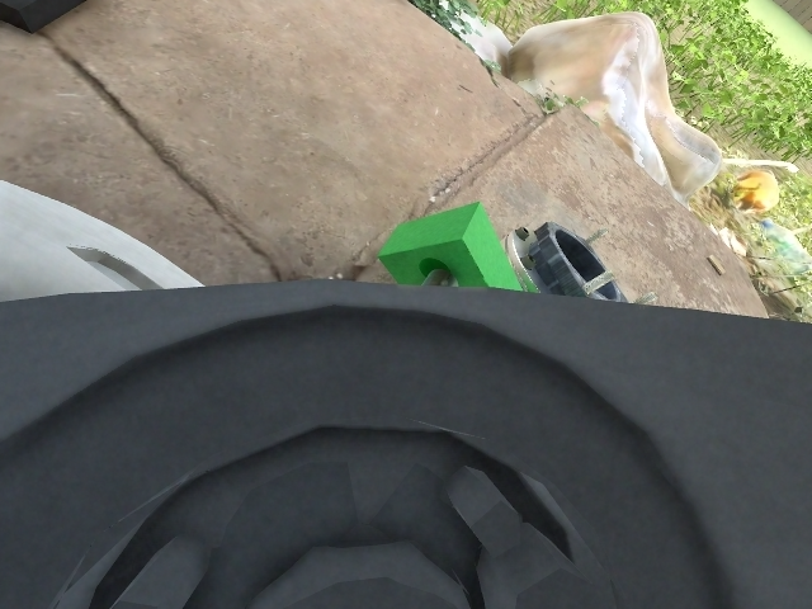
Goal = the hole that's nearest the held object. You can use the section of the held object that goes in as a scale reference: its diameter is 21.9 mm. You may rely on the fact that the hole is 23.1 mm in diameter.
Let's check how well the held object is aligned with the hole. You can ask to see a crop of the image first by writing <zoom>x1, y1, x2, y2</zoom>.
<zoom>380, 200, 510, 330</zoom>
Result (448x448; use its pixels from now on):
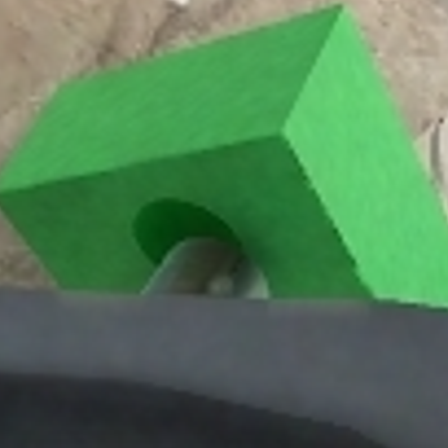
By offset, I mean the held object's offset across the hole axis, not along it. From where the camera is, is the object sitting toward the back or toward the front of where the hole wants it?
back
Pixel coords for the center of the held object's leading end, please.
[217, 282]
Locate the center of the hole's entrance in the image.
[187, 244]
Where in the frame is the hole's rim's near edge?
[205, 208]
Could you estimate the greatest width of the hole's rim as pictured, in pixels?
120 px
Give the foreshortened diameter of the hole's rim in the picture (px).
75 px
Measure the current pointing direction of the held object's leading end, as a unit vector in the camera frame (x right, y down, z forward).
[0.44, -0.65, 0.62]
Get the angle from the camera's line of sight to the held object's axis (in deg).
44.7 deg
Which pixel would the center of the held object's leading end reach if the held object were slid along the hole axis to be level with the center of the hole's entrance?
[222, 271]
